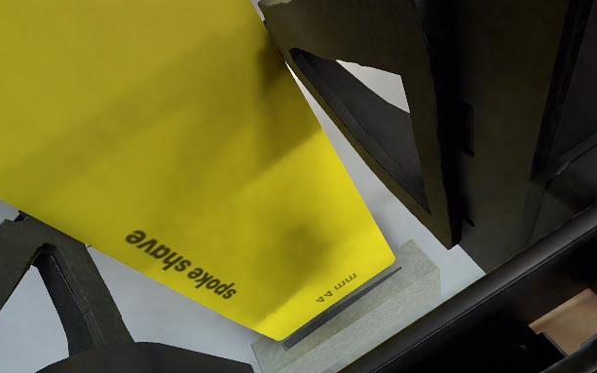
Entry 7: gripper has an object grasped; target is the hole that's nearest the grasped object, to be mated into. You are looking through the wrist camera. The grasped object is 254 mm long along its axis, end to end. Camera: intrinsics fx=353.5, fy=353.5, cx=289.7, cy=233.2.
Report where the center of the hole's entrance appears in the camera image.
(341, 306)
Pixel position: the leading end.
(336, 301)
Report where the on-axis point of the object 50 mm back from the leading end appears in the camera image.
(293, 260)
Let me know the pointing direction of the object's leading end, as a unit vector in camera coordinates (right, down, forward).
[0.46, 0.49, 0.74]
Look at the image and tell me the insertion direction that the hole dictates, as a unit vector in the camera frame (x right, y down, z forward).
[0.36, 0.48, 0.80]
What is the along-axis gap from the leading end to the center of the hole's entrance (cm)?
0.86 cm
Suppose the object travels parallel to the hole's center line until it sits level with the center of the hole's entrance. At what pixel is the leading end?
(340, 306)
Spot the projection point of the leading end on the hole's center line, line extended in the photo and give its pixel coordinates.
(336, 301)
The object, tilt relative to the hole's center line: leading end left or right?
Right
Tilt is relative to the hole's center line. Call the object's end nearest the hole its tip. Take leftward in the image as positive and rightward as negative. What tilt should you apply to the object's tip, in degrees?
6°
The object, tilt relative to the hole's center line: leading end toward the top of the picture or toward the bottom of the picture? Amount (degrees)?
Down, 2 degrees
